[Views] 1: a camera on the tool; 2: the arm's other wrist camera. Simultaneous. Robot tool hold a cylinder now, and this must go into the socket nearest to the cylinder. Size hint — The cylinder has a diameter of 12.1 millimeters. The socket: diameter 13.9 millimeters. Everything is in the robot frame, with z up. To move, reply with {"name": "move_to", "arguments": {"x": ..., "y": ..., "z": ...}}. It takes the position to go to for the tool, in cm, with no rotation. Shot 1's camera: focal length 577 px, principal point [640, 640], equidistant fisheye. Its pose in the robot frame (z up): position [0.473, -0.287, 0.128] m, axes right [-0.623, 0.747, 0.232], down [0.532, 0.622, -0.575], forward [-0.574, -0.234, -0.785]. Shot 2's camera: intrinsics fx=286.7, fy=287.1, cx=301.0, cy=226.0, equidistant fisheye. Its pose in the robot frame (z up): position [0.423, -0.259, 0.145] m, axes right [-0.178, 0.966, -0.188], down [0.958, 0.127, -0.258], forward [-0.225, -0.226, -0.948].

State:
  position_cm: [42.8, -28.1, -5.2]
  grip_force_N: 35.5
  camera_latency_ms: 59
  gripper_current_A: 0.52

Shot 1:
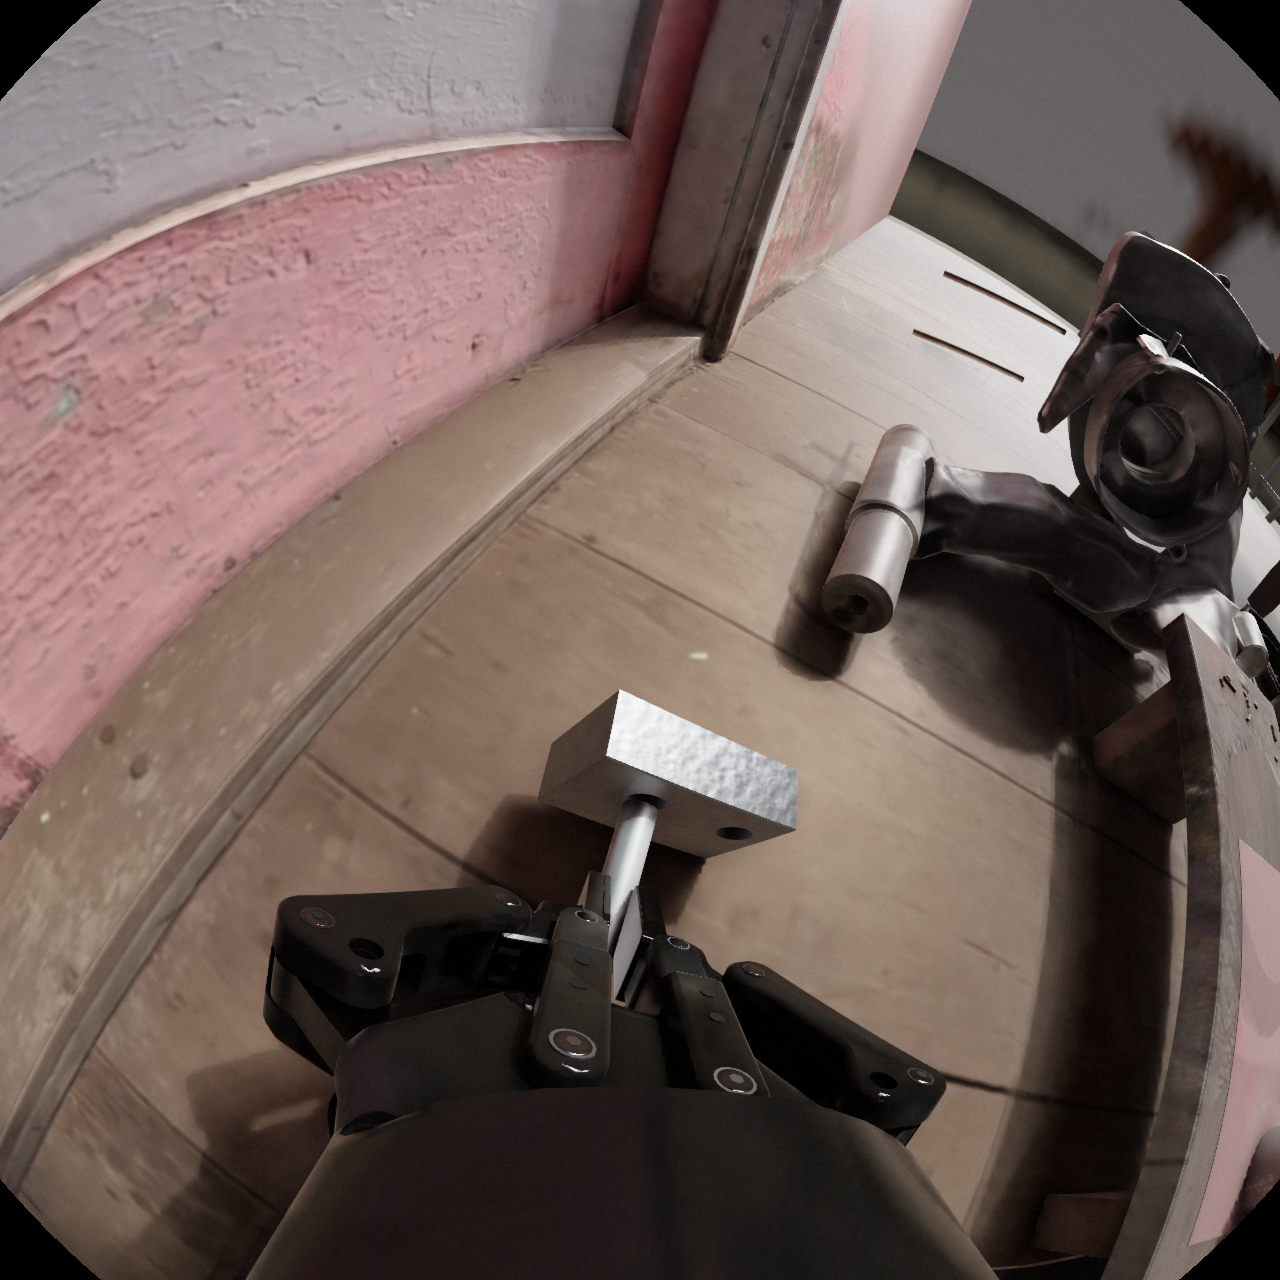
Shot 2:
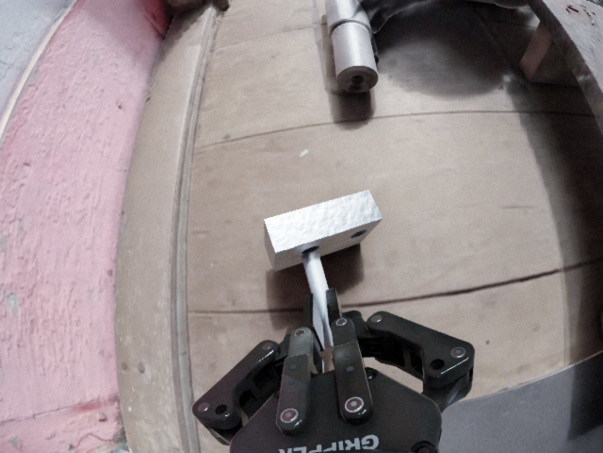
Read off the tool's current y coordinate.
-28.1 cm
